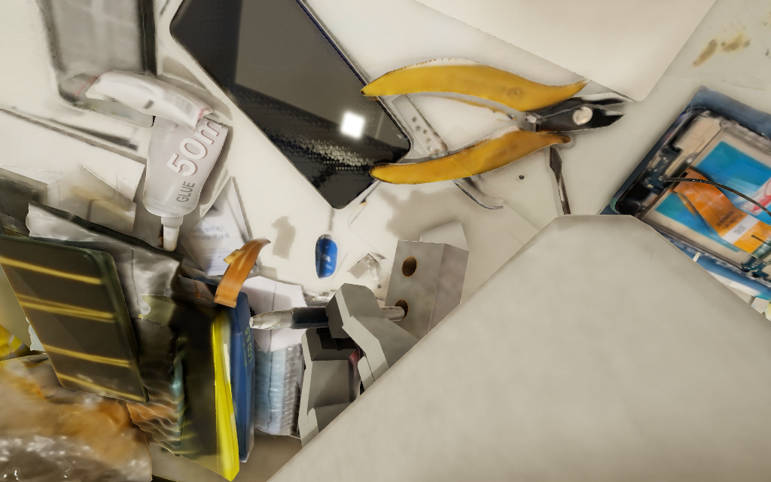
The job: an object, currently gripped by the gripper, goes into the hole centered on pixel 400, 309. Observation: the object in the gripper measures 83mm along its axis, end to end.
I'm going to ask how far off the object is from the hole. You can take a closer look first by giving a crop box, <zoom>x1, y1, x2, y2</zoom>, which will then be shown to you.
<zoom>360, 280, 460, 380</zoom>
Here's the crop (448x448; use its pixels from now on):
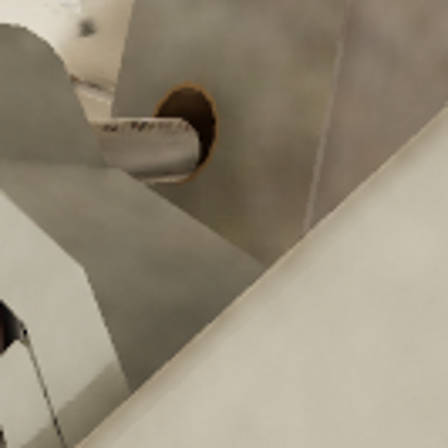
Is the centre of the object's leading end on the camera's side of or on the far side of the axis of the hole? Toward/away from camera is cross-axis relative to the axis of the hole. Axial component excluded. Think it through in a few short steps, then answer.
Leading end at (182,149), hole at (182,132)
Gap along the axis ≈ 11.4 mm
Pushed straight in, it lands at (245,155)
Its miss has a component of 65.0 px towards the camera
Scale that way ≈ 5.26 px/mm
Offset = 65.0 / 5.26 = 12.4 mm
=> camera's side
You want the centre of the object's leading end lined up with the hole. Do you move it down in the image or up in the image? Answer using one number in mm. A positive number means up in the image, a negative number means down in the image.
+2.1
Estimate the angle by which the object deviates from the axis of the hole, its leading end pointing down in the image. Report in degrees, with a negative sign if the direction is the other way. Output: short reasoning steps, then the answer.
Leading end at (182,149)
10 mm back along its center line: (127,152)
If it were straight, that would be at (122,142)
The difference has a component of 8.8 px down in the image
At about 8.52 px/mm, that's 8.8 / 8.52 = 1.0 mm
Its back end leans asin(1.0 / 10) = 6° that way, so its leading end points up in the image
=> -6
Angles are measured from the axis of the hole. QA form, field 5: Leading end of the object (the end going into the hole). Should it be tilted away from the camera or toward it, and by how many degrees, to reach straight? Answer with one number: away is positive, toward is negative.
-5°
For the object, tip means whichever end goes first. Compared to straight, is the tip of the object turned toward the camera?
No
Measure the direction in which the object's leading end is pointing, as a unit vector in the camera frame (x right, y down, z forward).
[0.70, 0.13, 0.70]
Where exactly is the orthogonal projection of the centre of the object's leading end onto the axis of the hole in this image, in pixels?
(120,125)
